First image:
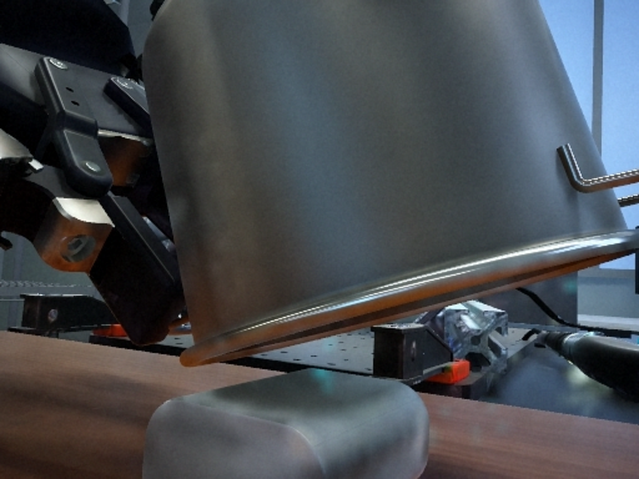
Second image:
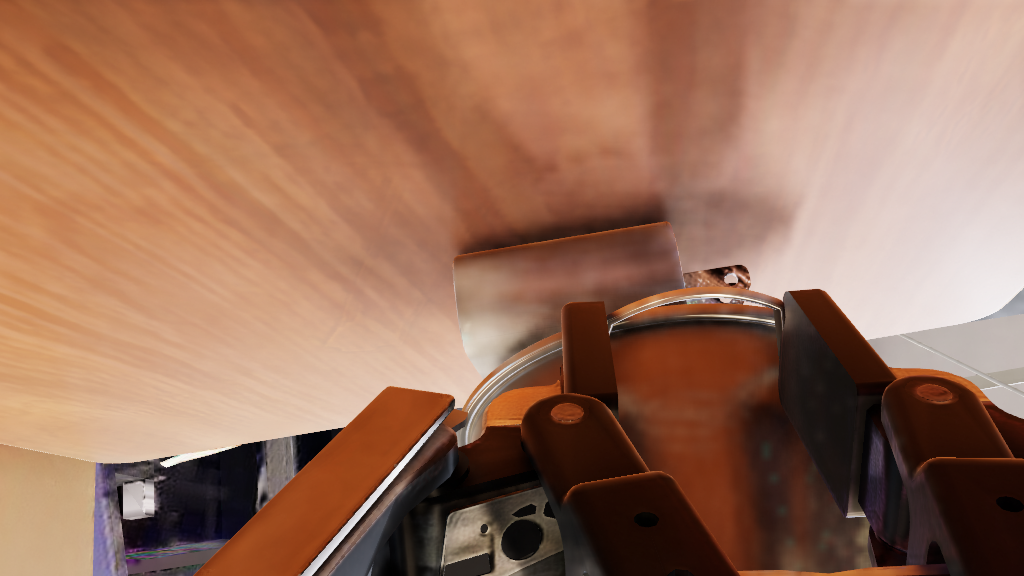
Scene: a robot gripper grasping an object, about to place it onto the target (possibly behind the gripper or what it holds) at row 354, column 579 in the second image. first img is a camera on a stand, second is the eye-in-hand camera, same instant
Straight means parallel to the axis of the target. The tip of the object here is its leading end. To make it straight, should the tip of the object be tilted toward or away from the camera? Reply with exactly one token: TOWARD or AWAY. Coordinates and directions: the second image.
TOWARD
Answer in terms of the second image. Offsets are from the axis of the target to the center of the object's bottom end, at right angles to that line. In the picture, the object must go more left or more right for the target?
More left
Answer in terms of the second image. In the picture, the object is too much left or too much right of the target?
Too much right
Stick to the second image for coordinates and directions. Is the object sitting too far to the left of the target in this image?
No
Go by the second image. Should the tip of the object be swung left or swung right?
It should be swung left.
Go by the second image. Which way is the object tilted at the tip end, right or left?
Right
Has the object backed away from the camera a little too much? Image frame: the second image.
Yes
